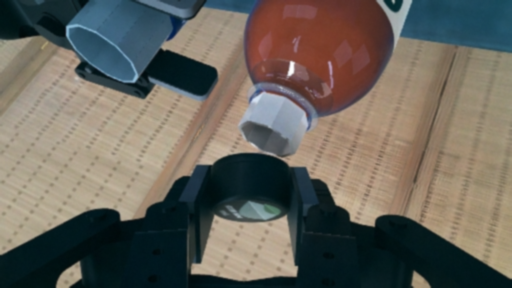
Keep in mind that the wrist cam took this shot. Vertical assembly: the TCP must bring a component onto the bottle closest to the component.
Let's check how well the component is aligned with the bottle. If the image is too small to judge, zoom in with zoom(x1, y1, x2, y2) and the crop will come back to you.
zoom(190, 90, 330, 230)
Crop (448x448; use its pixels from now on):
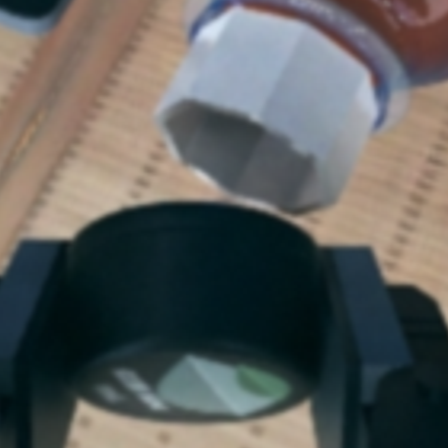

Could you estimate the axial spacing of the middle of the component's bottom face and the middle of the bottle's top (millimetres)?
13.3 mm

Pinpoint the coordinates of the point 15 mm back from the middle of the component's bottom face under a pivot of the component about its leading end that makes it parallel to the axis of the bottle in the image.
(139, 363)

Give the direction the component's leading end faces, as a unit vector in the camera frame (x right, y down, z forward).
[0.01, -0.88, 0.47]

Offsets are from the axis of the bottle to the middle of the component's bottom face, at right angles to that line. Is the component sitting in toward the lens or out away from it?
out

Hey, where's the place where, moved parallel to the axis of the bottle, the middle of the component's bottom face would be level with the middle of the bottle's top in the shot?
(239, 166)

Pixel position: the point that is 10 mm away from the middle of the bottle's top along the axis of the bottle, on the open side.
(210, 228)

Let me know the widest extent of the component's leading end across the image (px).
253 px

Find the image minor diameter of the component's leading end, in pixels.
103 px

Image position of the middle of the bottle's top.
(244, 161)

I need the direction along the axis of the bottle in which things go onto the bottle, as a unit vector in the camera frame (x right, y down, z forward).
[0.42, -0.82, 0.39]

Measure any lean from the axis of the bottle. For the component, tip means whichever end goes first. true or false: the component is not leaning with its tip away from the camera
false

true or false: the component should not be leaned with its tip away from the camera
true

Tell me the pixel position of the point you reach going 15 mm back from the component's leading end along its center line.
(192, 373)

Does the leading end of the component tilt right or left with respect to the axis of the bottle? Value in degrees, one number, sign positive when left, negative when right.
+23

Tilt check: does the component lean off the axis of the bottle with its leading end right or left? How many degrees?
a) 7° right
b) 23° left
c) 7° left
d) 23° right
b

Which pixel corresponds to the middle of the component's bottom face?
(194, 255)

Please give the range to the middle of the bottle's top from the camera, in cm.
15.2 cm
